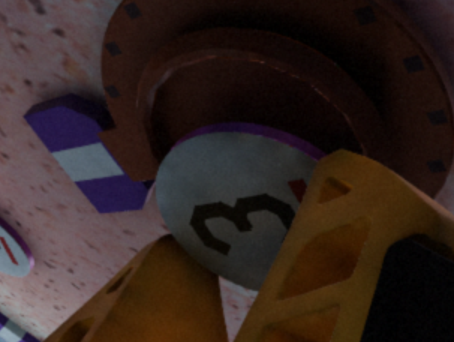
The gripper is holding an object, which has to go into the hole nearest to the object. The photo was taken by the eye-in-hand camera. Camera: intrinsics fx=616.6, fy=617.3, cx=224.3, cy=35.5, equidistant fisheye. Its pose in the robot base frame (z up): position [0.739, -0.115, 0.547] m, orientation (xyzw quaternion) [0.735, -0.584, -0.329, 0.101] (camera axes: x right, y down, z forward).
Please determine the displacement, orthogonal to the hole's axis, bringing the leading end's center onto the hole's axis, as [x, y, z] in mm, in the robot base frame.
[5.9, 5.6, 0.0]
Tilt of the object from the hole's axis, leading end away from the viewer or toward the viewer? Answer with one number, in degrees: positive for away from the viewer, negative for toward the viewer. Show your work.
If it were straight, the object would be seen about 53° from end-on
It's seen about 48° from end-on
Its rear end leans 53 - 48 = 5° toward the viewer, so its leading end points away from the viewer
Answer: +5
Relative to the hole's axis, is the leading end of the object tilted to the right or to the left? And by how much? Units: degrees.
right, 2°
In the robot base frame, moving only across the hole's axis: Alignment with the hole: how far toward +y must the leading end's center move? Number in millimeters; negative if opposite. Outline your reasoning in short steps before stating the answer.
Move to the right ≈ -6.4 mm, along [-0.14, -0.99, 0.00]
Move away from the viewer ≈ -5.1 mm, along [-0.99, 0.14, 0.00]
y: -6.4 × -0.99 + -5.1 × 0.14 = 5.6 mm
Answer: +5.6
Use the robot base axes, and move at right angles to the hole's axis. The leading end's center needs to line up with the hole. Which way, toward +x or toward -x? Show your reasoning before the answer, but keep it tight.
Move to the right ≈ -6.4 mm, along [-0.14, -0.99, 0.00]
Move away from the viewer ≈ -5.1 mm, along [-0.99, 0.14, 0.00]
x: -6.4 × -0.14 + -5.1 × -0.99 = 5.9 mm
Answer: +x
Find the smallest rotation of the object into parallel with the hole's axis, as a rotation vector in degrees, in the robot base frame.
[1, -5, 0]
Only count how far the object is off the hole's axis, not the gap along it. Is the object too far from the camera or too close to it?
Too far from the camera, by 5.1 mm.
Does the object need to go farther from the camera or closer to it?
Closer to the camera, by 5.1 mm.
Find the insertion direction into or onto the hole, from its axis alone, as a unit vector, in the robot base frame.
[0.00, 0.00, -1.00]
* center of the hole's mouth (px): (250, 155)
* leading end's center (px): (262, 211)
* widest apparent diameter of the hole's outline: 232 px
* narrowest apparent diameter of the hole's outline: 155 px
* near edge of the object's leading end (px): (301, 136)
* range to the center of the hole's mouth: 11.3 cm
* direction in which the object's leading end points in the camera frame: [0.38, -0.46, 0.80]
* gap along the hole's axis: 6.7 mm
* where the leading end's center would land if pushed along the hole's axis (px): (274, 185)
